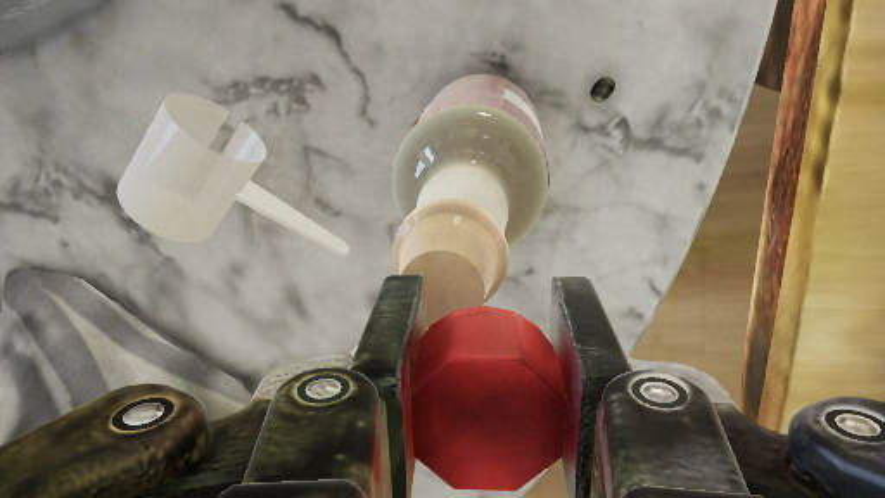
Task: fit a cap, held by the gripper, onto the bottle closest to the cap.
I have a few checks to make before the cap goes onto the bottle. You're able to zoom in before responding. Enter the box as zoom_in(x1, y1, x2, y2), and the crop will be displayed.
zoom_in(370, 178, 690, 498)
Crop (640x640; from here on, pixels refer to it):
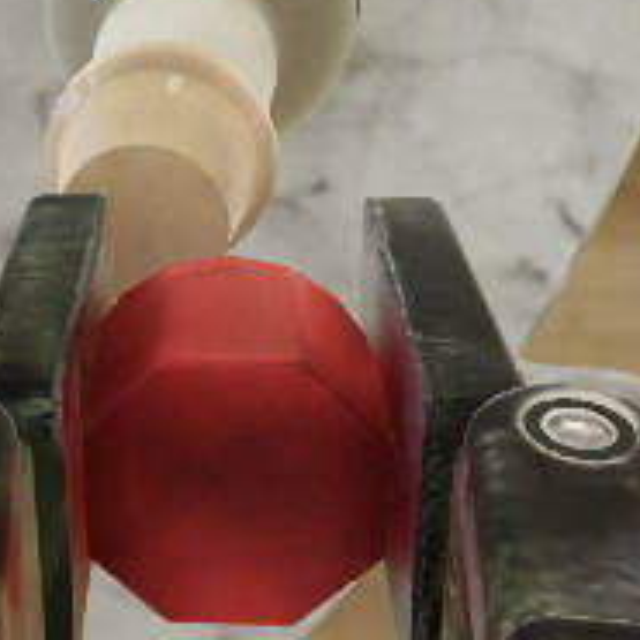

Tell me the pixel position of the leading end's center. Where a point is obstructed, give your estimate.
[228, 386]

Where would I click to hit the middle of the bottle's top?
[142, 227]

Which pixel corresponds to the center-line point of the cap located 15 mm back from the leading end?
[231, 501]

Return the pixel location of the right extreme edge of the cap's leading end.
[375, 407]

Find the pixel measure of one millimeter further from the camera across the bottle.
9.1

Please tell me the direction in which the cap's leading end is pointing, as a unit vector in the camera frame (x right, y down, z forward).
[0.04, -0.38, 0.92]

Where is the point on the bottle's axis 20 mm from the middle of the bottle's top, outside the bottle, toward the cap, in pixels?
[119, 318]

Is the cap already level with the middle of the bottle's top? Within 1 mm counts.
No

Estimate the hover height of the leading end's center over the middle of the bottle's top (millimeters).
27.7 mm

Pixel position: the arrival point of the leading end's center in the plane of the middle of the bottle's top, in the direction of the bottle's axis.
[240, 247]

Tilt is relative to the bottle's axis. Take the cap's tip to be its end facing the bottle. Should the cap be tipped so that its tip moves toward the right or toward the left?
Its tip should move toward the right.

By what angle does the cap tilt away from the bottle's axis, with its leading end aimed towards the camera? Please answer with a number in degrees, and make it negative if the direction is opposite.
2

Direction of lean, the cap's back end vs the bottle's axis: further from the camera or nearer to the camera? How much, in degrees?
Further, 2 deg

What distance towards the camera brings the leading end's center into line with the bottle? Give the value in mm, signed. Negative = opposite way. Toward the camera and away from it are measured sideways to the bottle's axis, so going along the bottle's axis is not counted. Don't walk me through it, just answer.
0.3
